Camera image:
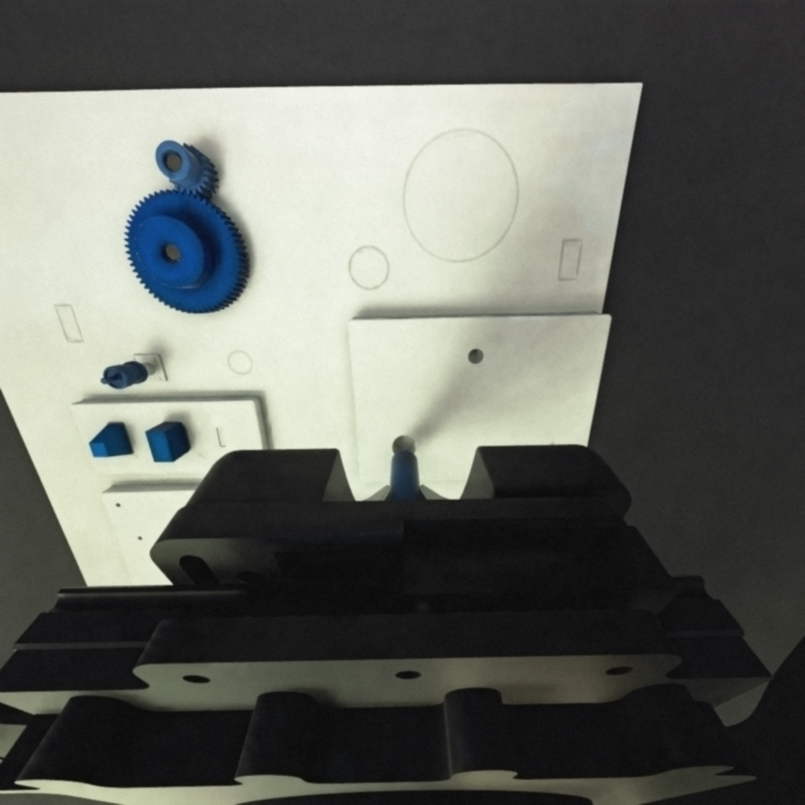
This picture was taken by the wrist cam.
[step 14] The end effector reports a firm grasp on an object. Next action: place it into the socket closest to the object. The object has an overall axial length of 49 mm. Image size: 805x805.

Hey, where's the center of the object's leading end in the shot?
[404, 461]
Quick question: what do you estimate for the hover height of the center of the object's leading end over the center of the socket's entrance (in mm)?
15.2 mm
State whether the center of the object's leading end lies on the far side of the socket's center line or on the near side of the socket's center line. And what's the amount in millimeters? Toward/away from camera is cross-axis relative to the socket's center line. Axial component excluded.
Far side, 1.9 mm
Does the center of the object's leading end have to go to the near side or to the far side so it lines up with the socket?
Near side
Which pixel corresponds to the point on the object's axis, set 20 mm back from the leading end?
[404, 480]
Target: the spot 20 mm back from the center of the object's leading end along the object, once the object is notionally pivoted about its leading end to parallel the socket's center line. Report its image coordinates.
[404, 479]
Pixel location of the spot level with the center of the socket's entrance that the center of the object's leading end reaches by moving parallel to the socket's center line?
[404, 449]
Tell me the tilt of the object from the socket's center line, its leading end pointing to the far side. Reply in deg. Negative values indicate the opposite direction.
-2
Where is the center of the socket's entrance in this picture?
[403, 447]
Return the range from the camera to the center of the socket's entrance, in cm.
20.2 cm
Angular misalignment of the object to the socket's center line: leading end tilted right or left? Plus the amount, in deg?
0 degrees
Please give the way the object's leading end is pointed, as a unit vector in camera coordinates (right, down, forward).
[0.00, -0.34, 0.94]
